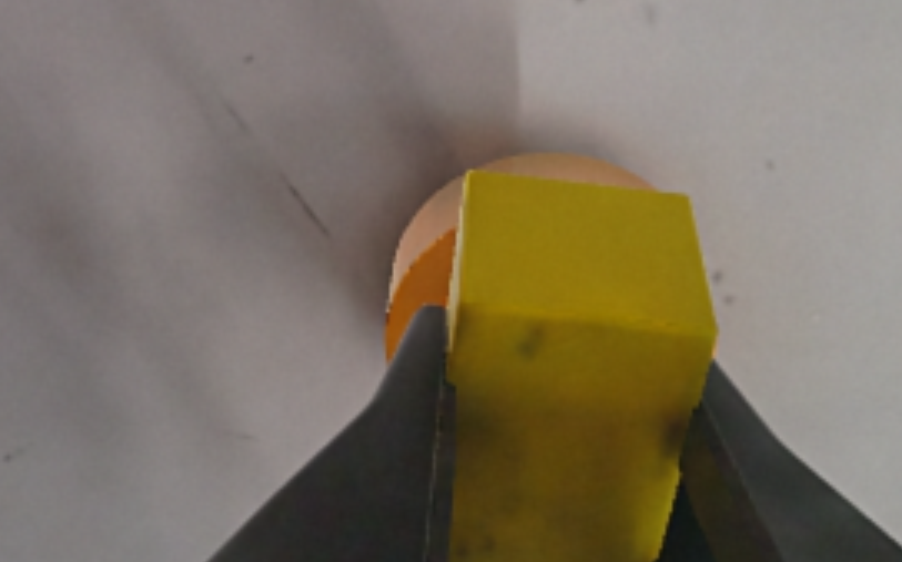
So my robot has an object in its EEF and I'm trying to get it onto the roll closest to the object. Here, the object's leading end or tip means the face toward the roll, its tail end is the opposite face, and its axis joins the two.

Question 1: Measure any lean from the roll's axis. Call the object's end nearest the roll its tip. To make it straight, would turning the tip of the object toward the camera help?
No

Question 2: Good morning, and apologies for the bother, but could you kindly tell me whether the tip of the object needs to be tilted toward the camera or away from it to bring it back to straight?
Away

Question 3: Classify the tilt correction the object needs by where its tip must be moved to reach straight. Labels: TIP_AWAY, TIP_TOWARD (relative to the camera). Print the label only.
TIP_AWAY

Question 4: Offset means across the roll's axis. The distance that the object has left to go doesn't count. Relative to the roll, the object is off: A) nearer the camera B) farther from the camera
A

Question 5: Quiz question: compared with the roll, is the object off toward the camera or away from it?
Toward it
